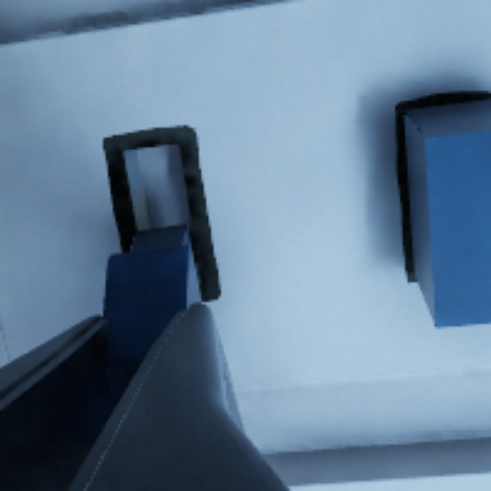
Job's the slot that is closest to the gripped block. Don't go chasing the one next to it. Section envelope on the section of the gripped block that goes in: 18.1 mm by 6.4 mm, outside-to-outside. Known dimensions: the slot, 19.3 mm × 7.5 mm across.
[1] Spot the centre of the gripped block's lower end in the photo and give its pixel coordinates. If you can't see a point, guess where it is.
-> (175,292)

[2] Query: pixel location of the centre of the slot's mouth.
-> (162,220)

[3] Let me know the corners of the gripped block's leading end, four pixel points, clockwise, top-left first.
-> (136,230), (186,223), (211,351), (164,356)

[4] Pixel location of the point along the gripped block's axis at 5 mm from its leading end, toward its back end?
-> (171,310)

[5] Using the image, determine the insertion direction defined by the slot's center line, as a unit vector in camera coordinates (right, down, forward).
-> [0.11, -0.34, 0.93]

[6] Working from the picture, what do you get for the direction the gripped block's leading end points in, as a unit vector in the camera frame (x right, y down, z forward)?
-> [0.09, -0.41, 0.91]

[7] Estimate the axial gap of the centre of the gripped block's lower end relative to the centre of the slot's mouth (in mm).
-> 3.4 mm

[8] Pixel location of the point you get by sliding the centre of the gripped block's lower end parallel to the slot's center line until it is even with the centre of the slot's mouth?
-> (178,282)

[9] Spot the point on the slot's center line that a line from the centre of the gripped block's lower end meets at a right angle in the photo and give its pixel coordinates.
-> (158,228)

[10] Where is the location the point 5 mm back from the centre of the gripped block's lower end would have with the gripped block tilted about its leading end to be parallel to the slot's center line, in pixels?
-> (170,308)

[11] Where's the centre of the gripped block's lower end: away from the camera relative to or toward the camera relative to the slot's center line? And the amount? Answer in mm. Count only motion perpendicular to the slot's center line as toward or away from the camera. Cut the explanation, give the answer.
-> Away, 7.4 mm

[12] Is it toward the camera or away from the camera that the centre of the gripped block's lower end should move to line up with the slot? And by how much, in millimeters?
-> Toward, 7.4 mm

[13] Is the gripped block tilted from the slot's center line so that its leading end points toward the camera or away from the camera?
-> Toward

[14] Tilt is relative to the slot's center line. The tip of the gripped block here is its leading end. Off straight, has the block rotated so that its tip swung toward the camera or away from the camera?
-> Toward the camera

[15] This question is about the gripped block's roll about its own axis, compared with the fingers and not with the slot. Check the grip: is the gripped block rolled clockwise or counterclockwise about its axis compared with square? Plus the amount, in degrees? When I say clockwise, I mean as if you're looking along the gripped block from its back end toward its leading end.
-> Clockwise, 0.1 deg

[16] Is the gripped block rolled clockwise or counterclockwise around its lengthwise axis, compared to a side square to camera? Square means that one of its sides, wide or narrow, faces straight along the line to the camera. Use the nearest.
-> Counterclockwise

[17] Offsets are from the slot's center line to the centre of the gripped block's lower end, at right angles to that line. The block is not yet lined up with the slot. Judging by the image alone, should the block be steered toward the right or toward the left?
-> Toward the left

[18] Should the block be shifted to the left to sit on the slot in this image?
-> Yes
